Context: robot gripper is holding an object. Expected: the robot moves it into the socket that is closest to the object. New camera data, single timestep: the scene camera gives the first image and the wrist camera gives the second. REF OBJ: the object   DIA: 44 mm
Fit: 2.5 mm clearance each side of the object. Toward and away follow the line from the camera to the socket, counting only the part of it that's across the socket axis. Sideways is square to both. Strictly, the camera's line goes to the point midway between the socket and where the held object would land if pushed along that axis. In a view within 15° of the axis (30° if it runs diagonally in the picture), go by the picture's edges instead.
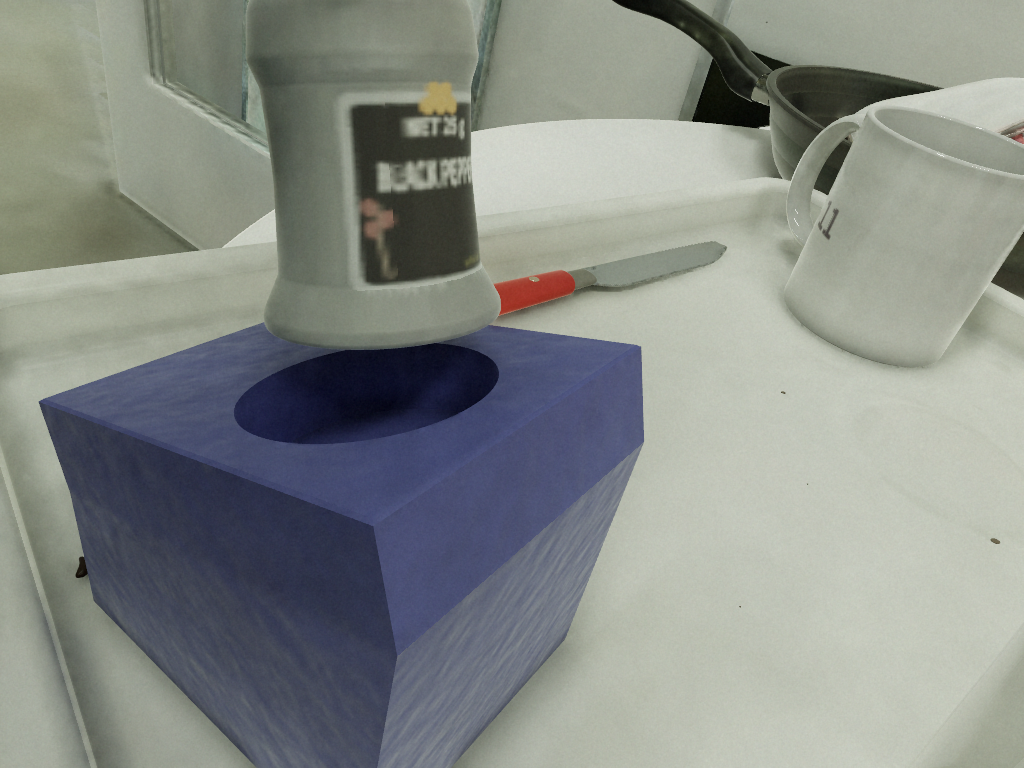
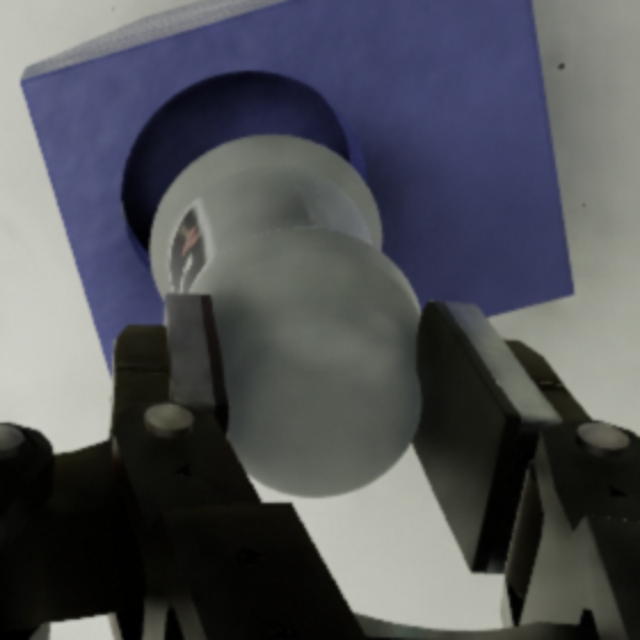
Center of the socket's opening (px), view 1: [369, 385]
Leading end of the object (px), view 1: [385, 317]
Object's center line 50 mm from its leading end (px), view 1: [362, 29]
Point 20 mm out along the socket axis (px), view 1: [351, 282]
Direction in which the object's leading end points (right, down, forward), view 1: [0.02, 0.94, 0.34]
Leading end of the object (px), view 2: [263, 244]
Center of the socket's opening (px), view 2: [243, 195]
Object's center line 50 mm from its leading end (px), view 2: [301, 356]
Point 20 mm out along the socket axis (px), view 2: [256, 221]
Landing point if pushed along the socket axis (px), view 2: [256, 229]
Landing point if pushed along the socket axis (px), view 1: [394, 371]
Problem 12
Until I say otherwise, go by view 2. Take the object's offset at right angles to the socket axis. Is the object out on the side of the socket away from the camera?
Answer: Yes
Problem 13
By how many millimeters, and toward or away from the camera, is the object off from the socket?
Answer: 7.5 mm away from the camera.
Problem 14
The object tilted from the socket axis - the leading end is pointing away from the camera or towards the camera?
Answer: Towards
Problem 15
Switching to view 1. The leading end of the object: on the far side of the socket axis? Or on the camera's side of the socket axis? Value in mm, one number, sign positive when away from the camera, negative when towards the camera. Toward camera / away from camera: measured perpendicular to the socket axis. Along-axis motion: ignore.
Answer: 5.6
